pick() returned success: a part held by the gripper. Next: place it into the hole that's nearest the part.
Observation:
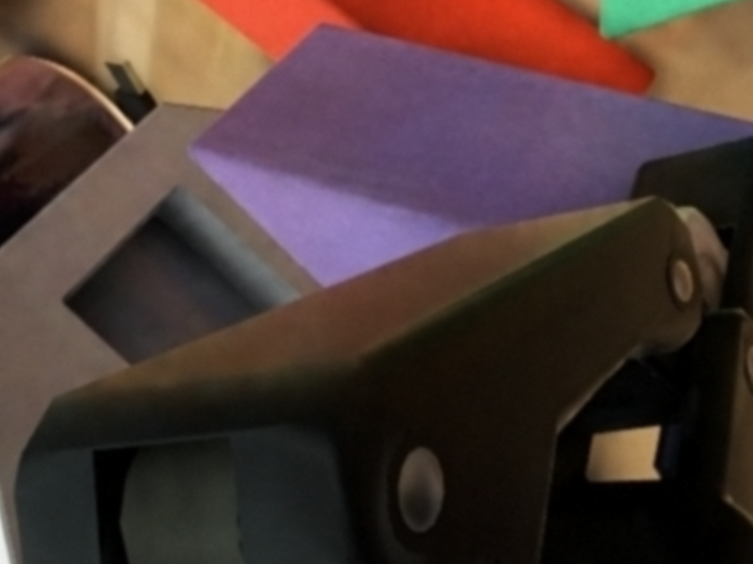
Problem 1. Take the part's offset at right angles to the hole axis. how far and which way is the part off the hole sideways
3.5 mm right

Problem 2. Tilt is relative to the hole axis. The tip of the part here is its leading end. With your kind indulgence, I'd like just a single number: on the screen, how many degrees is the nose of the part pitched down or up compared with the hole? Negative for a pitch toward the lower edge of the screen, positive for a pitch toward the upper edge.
-7.3°

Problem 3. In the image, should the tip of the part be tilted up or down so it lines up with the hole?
up

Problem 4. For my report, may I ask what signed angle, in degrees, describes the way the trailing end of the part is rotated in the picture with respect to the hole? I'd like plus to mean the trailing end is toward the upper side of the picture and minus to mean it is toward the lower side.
+7.3°

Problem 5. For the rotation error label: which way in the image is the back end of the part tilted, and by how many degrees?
Right, 9.2°

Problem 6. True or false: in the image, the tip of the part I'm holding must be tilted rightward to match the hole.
True

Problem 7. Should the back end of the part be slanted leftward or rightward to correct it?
It should be slanted leftward.

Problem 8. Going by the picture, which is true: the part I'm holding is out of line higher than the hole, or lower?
higher
